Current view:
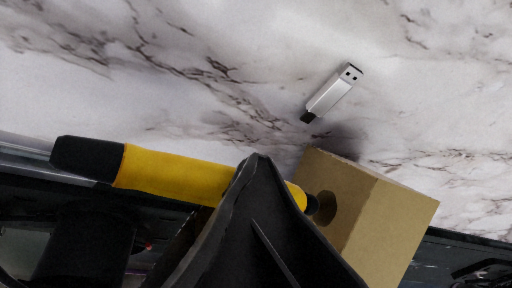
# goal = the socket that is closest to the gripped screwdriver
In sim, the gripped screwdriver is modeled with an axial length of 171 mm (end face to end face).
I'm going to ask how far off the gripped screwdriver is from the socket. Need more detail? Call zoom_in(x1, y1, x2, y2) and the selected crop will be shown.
zoom_in(280, 160, 380, 260)
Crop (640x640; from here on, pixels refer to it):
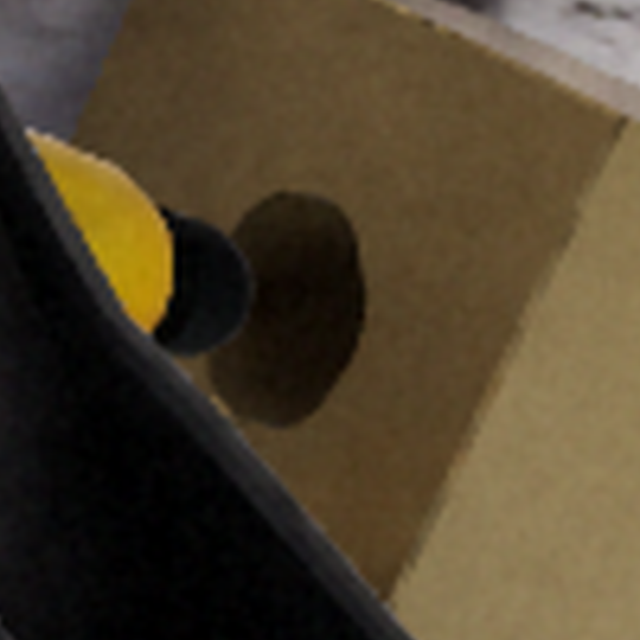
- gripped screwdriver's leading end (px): (218, 294)
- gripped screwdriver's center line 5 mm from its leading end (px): (178, 285)
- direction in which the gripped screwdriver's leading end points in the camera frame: [0.80, 0.27, 0.54]
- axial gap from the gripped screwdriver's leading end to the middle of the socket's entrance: 12.9 mm
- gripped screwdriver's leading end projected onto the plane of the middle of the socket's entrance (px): (329, 325)
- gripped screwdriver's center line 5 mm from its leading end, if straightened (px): (173, 281)

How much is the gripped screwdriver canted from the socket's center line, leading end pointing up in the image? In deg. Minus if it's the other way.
2.6

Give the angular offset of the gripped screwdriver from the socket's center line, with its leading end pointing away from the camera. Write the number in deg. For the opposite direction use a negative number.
9.6

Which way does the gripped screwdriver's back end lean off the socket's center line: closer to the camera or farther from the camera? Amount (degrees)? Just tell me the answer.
9.6° closer

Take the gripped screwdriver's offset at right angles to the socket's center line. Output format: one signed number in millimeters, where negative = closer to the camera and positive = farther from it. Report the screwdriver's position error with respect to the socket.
-7.3

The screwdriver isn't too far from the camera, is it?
No, it isn't.
